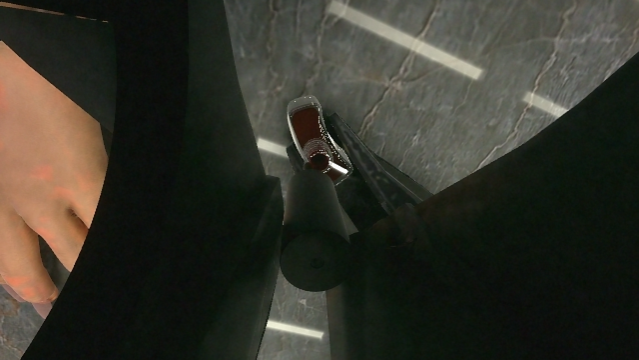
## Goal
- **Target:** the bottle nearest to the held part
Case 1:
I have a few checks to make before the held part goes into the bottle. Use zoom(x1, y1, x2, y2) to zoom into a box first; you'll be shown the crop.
zoom(270, 140, 370, 240)
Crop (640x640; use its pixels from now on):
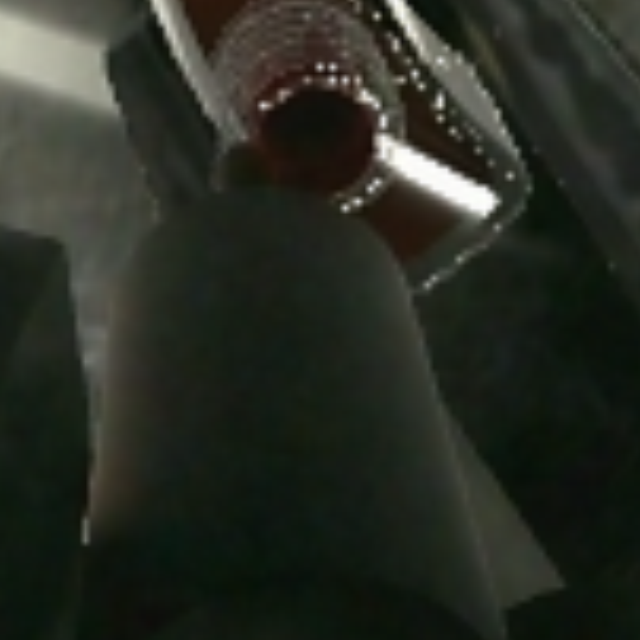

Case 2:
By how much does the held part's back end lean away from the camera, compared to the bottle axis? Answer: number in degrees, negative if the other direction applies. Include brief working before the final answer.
If it were straight, the held part would be seen about 22° from end-on
It's seen about 19° from end-on
Its back end leans 22 - 19 = 3° closer to the camera, so its leading end points farther from the camera
Final answer: -3

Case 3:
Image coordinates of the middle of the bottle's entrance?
[315, 143]

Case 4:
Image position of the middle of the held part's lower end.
[243, 166]

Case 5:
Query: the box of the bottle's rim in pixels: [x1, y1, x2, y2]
[257, 88, 374, 198]

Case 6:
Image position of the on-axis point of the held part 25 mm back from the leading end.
[257, 329]

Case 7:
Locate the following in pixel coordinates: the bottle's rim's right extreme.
[373, 135]

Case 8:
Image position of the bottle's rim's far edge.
[322, 197]

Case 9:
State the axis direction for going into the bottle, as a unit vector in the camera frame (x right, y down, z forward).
[-0.07, -0.42, 0.91]

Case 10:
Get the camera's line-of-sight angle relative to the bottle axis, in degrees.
22

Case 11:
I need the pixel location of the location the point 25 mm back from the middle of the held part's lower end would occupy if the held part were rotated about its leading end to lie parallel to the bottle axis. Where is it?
[261, 357]

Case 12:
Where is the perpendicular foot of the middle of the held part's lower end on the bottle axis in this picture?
[318, 158]
